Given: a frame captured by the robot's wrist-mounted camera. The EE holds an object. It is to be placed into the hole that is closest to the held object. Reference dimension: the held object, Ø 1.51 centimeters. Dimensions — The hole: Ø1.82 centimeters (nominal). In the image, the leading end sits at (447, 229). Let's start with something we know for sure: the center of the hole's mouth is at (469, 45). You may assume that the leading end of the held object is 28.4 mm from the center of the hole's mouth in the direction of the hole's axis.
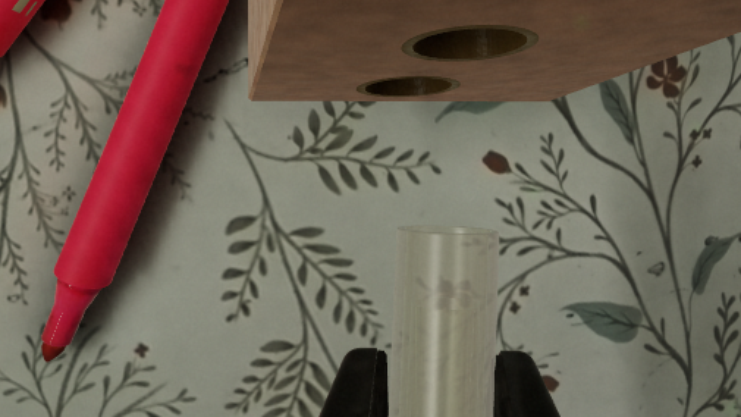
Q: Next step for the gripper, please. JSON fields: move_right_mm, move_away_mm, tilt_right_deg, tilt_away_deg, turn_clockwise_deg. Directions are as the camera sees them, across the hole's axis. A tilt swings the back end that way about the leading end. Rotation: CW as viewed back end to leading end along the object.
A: {"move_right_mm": 5.2, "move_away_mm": 2.7, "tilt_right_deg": 6, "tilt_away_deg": -2, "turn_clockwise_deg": 0}
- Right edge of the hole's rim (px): (527, 41)
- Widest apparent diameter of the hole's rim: 115 px
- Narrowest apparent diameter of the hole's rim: 29 px
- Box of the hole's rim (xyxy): [412, 28, 527, 58]
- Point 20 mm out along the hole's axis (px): (478, 171)
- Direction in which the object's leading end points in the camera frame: [0.04, -0.99, 0.13]
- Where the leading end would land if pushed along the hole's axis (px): (436, 42)
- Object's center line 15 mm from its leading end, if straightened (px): (454, 335)
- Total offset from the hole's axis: 5.8 mm
